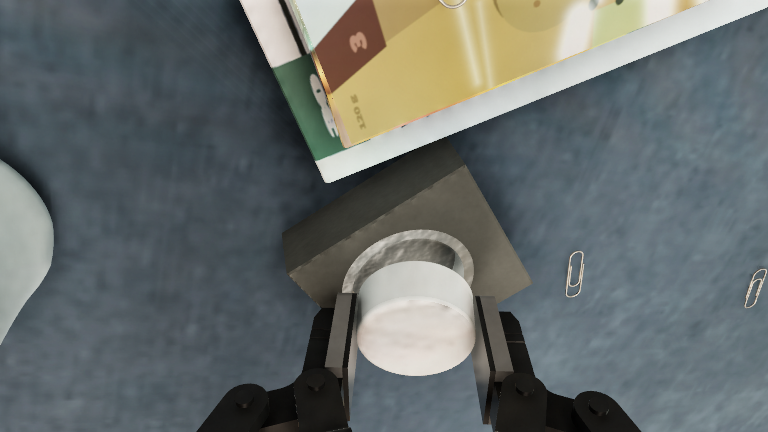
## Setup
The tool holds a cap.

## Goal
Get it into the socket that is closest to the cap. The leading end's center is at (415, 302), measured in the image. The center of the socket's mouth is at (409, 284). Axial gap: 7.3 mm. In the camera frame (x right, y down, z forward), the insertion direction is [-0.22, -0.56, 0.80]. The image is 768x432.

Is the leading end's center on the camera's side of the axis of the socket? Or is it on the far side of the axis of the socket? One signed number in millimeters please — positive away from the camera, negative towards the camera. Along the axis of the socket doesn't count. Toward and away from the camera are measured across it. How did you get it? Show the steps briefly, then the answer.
Leading end at (415, 302), socket at (409, 284)
Gap along the axis ≈ 7.3 mm
Pushed straight in, it lands at (409, 288)
Its miss has a component of 3.5 px away from the camera
Scale that way ≈ 1.98 px/mm
Offset = 3.5 / 1.98 = 1.8 mm
Final answer: +1.8
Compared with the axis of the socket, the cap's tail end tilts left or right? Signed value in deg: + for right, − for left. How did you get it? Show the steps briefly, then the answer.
Leading end at (415, 302)
10 mm back along its center line: (415, 324)
If it were straight, that would be at (422, 322)
The difference has a component of 7.7 px left
At about 2.95 px/mm, that's 7.7 / 2.95 = 2.6 mm
Its tail end leans asin(2.6 / 10) = 15° that way, so its leading end points right
Final answer: -15
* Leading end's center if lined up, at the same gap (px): (414, 298)
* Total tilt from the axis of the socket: 15°
